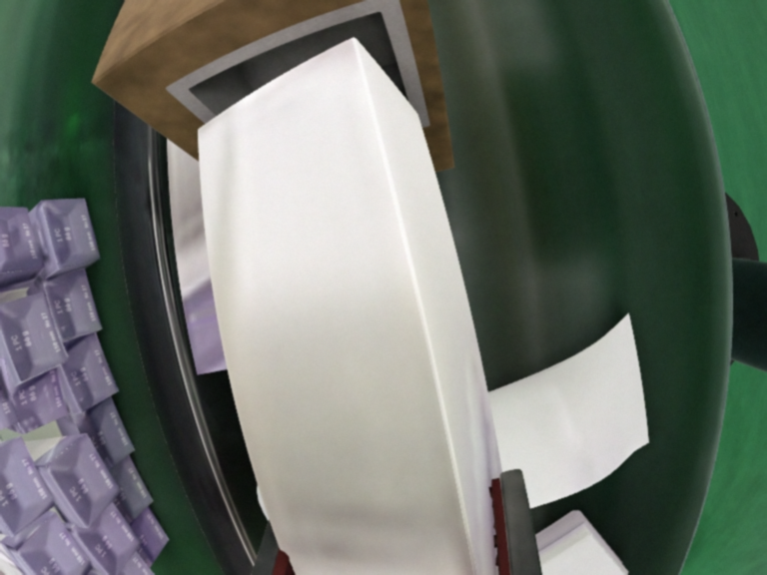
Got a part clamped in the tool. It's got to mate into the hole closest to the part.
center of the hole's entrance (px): (312, 102)
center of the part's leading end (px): (313, 117)
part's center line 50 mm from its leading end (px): (347, 289)
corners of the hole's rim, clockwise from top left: (187, 89), (380, 11), (414, 122), (270, 166)
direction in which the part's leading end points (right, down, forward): [-0.22, -0.97, 0.10]
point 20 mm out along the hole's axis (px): (318, 156)
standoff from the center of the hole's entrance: 6.3 mm
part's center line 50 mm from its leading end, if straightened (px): (336, 286)
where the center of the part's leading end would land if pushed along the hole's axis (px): (312, 101)
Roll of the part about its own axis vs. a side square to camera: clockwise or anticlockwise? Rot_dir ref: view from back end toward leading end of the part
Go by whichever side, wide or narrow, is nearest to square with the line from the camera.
anticlockwise
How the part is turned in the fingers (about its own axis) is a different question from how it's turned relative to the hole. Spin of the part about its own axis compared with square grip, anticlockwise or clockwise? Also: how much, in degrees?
anticlockwise, 9°
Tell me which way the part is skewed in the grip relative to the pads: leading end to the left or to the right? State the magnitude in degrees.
0°
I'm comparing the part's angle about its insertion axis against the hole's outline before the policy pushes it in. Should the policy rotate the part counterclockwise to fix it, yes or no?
No.
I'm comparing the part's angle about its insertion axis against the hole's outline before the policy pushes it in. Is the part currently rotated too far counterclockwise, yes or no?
Yes.
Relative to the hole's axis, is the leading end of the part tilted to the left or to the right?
left
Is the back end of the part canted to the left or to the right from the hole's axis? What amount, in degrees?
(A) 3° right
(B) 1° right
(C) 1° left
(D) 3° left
A
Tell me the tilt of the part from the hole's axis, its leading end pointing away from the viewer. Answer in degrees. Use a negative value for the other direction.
-7
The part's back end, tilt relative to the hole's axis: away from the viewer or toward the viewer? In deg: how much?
away, 7°
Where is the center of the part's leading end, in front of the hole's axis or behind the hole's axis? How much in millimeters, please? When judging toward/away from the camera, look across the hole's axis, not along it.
in front, 0.2 mm
